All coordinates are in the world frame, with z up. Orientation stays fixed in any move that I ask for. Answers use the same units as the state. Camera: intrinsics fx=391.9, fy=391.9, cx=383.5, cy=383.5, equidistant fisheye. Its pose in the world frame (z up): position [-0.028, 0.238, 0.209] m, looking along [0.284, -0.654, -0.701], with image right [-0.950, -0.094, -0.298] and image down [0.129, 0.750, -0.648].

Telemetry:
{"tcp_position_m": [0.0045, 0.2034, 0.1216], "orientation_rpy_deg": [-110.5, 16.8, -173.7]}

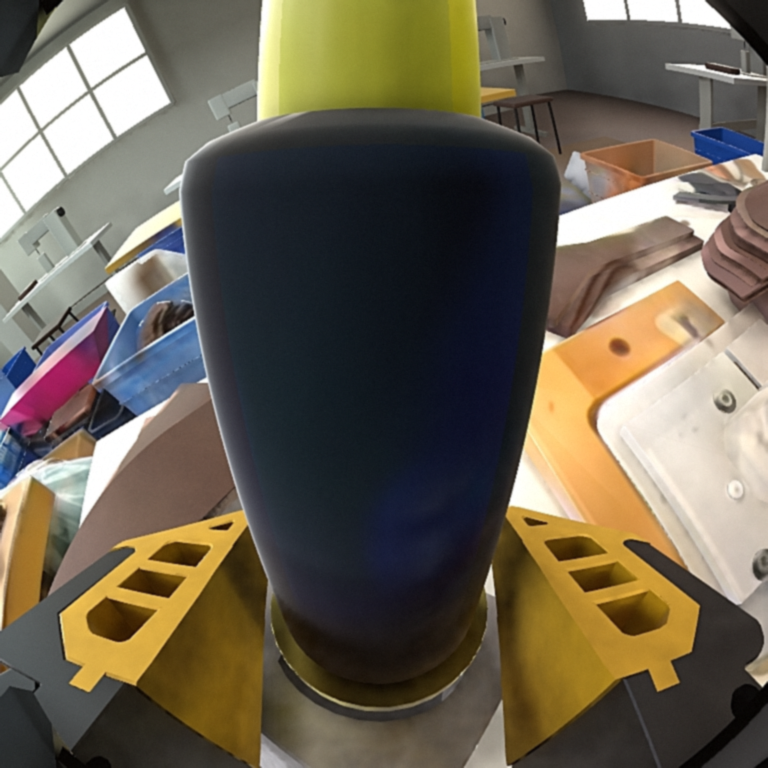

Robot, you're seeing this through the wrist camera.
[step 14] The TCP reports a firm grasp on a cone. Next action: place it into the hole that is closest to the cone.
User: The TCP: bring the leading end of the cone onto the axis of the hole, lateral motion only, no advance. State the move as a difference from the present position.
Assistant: [0.0001, 0.0000, 0.0000]
